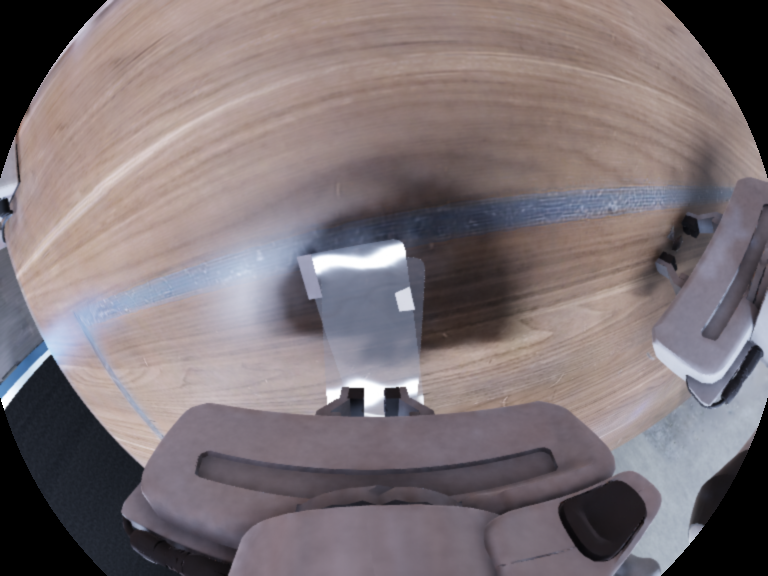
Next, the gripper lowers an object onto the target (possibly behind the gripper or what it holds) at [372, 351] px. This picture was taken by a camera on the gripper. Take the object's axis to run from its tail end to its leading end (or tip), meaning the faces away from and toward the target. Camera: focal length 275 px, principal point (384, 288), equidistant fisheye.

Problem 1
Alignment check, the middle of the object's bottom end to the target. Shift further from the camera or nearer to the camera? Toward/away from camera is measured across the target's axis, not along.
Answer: nearer
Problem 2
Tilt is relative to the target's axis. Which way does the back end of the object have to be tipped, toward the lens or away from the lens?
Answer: Away from the lens
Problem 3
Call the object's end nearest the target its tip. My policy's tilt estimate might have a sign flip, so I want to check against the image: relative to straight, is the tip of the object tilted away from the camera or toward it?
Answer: The tip is tilted away from the camera.
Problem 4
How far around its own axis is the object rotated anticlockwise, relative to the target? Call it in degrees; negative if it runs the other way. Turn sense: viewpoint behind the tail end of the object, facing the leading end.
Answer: -11
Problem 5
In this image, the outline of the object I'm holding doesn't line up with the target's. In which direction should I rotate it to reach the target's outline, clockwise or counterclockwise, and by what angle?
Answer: Counterclockwise, 11°.
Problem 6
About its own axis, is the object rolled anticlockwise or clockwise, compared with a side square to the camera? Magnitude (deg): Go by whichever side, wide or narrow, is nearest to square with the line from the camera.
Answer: clockwise, 1 degree
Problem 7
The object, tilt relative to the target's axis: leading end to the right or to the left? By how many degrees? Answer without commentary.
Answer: 0 degrees
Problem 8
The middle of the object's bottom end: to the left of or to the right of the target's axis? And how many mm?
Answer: 0 mm
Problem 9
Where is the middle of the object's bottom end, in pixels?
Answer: (371, 376)
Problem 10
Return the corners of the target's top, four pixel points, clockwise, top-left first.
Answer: (296, 256), (403, 237), (425, 411), (352, 420)
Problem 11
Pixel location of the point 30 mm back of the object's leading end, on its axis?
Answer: (372, 402)
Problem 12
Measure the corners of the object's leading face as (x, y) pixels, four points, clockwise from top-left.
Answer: (321, 256), (425, 257), (410, 458), (333, 458)
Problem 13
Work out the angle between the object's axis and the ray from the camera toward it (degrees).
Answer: 29 degrees
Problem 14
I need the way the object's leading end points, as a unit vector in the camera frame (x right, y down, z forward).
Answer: [-0.04, -0.18, 0.98]
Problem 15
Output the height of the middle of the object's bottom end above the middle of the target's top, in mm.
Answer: 22 mm
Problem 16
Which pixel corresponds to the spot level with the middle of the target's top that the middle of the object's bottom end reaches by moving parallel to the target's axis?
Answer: (372, 355)
